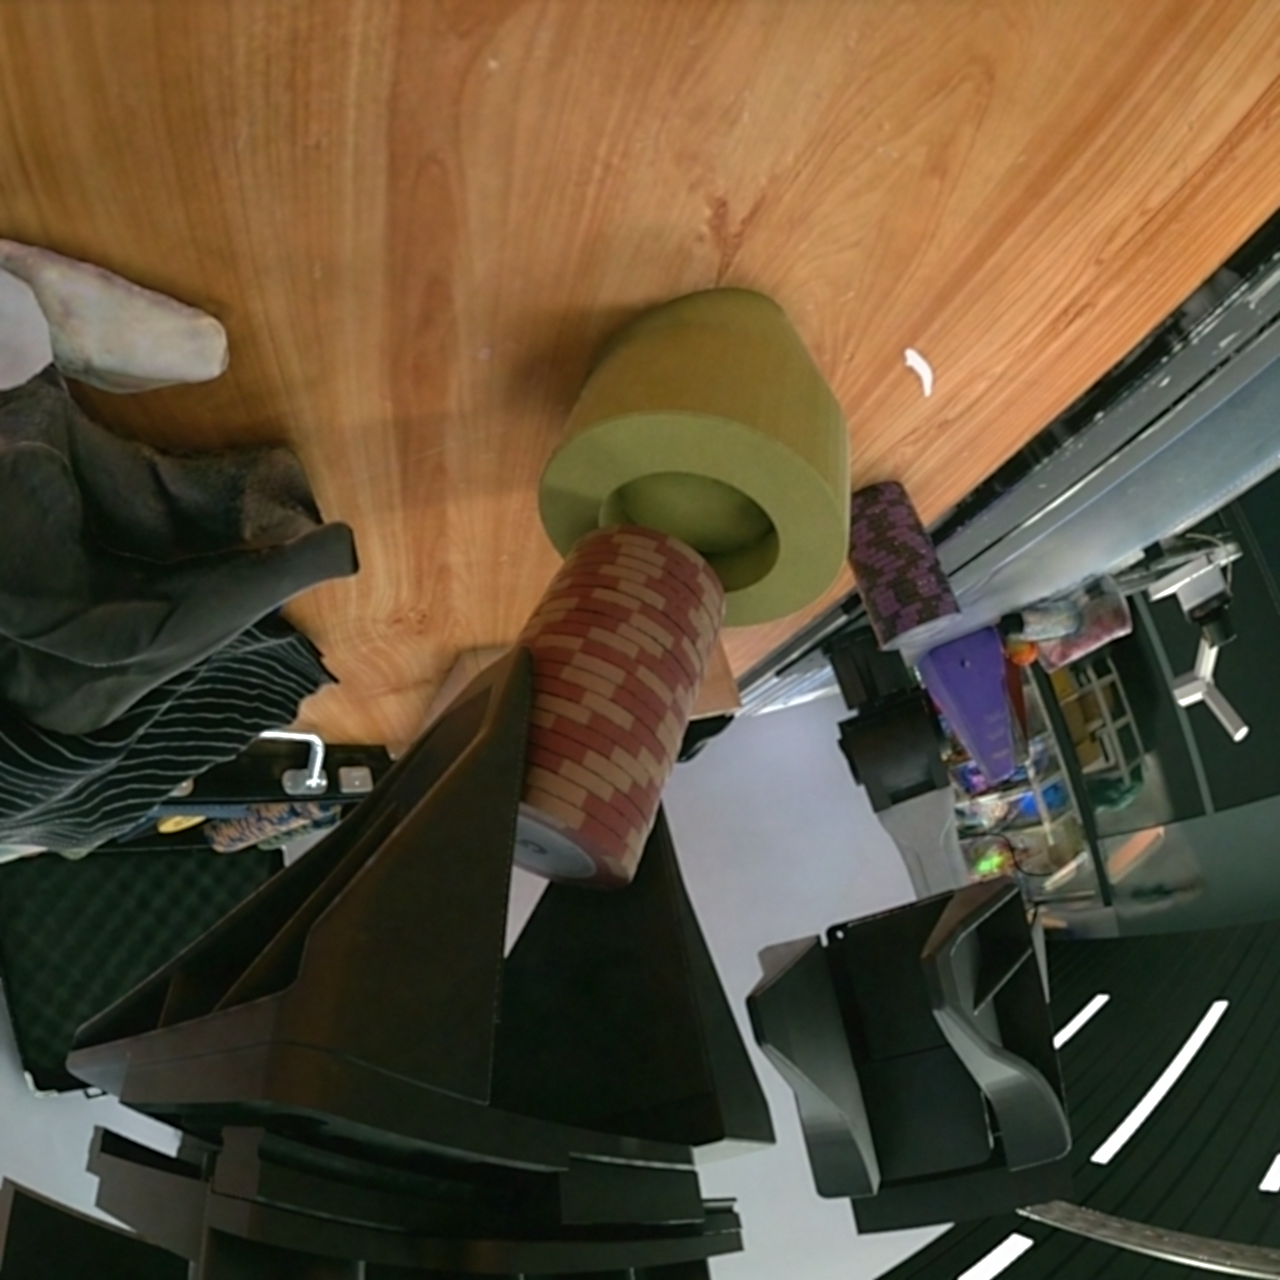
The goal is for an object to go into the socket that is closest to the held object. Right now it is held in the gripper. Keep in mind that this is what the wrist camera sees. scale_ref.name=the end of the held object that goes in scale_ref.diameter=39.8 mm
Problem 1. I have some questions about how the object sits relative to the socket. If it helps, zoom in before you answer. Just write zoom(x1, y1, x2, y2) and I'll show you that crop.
zoom(350, 280, 980, 910)
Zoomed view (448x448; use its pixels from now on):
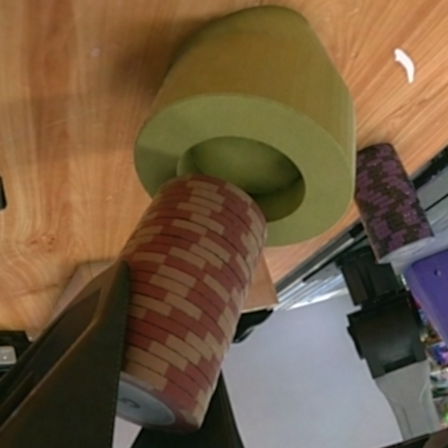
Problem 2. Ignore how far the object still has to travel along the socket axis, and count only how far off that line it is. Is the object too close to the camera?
No.
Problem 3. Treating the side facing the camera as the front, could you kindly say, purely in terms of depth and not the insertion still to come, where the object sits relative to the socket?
Behind it
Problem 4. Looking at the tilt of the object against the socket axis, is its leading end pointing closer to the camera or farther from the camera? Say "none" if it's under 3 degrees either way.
Farther
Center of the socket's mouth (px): [240, 184]
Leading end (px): [209, 220]
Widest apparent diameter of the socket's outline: 131 px
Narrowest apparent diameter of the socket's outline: 85 px
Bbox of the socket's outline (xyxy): [177, 136, 305, 223]
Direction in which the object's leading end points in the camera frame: [0.32, -0.73, 0.61]
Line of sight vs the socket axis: 49.8 degrees
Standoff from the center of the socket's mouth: 0.7 cm
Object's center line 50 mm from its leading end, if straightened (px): [168, 363]
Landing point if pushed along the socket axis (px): [213, 204]
